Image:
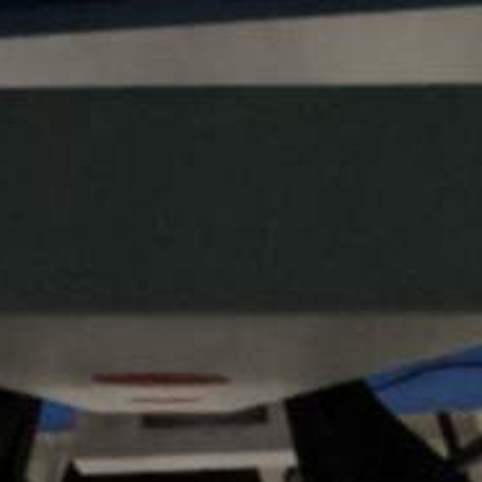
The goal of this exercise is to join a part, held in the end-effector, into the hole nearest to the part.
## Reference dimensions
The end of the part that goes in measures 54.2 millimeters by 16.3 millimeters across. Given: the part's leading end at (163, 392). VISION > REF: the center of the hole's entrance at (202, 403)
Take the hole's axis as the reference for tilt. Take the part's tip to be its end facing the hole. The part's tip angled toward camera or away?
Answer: away

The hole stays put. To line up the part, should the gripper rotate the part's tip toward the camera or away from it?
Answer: Rotate the tip 15° toward the camera.

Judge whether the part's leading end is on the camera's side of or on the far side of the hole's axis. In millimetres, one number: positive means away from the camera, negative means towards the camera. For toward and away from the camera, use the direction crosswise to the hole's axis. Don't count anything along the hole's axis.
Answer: -5

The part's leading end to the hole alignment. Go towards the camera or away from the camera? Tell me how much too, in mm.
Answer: Away, 5 mm

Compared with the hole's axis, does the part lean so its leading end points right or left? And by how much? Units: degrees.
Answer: Left, 2°

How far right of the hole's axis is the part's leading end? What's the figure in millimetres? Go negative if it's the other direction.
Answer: -17
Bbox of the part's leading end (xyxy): [99, 372, 228, 412]
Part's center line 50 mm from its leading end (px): (163, 383)
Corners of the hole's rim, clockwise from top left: (139, 384), (262, 379), (268, 423), (140, 428)
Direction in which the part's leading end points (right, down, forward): [0.02, 0.33, 0.94]
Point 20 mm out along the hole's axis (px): (204, 388)
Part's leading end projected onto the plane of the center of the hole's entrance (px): (164, 411)
